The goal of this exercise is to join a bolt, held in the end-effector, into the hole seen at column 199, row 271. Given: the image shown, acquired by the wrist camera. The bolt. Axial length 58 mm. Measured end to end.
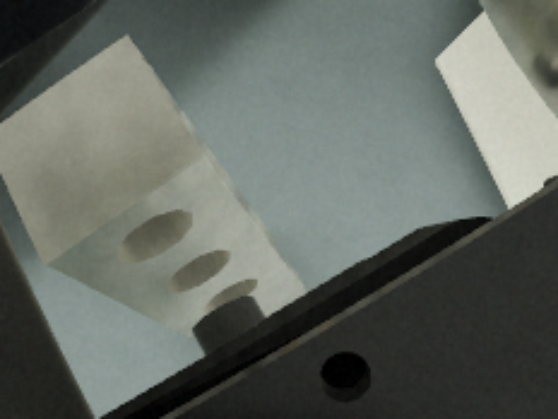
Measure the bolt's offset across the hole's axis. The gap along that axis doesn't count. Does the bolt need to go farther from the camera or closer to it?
Farther from the camera, by 11.1 mm.
